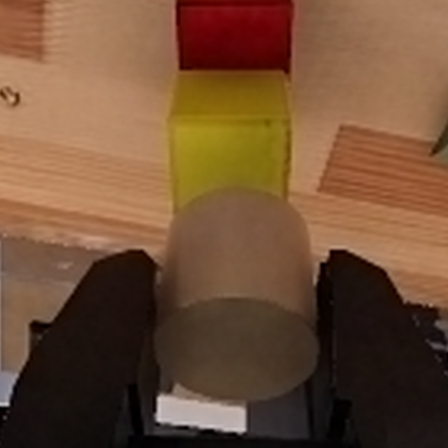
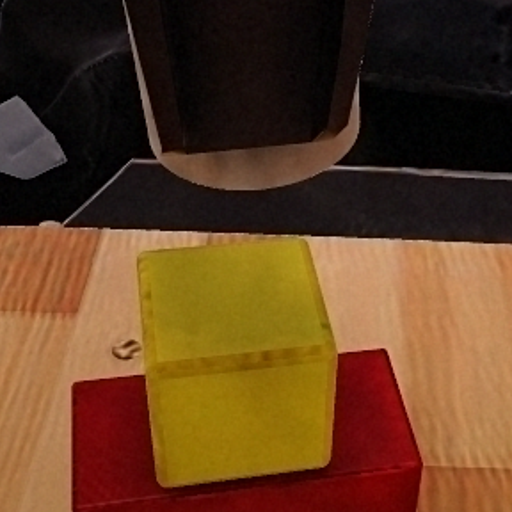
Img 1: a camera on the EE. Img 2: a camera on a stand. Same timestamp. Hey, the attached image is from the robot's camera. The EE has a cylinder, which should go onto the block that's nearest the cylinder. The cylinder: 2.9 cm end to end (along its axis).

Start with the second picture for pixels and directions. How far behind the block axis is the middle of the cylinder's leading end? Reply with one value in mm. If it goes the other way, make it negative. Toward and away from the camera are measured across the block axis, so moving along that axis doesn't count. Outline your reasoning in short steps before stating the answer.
The second picture: leading end at [255, 130], block at [232, 294]
The first picture: leading end at [238, 243], block at [229, 175]
Let g be the gap along the axis, d the offset away from the second picture's camera, and s the offset to the right in the second picture
s ≈ 4.2 mm
In the second picture it looks 22.7 mm out along the axis: 0.74 g + 0.67 d - 0.01 s = 22.7
In the first picture it looks 2.1 mm across the axis (right is positive): -1.0 d + 0.08 s = 2.1
Solving: g = 32.3 mm, d = -1.8 mm
=> -1.8
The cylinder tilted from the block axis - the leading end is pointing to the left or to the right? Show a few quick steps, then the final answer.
Leading end at [255, 130]
10 mm back along its center line: [248, 66]
If it were straight, that would be at [254, 66]
The difference has a component of 5.5 px to the left
At about 7.55 px/mm, that's 5.5 / 7.55 = 0.7 mm
Its rear end leans asin(0.7 / 10) = 4° that way, so its leading end points to the right
=> Right
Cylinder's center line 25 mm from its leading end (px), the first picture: [236, 336]
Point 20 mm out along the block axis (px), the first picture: [228, 224]
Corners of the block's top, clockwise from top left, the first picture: [165, 121], [291, 120], [286, 224], [173, 224]
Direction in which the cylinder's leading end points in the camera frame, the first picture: [0.03, -0.71, 0.71]
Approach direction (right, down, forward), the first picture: [0.02, -0.65, 0.76]
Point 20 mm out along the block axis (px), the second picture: [228, 194]
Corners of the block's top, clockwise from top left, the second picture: [135, 248], [305, 230], [339, 345], [146, 370]
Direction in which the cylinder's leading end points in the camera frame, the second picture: [0.03, 0.76, 0.65]
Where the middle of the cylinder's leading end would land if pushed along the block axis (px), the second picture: [259, 301]
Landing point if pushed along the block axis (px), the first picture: [238, 161]
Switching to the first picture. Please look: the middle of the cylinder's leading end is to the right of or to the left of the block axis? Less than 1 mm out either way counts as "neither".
Right
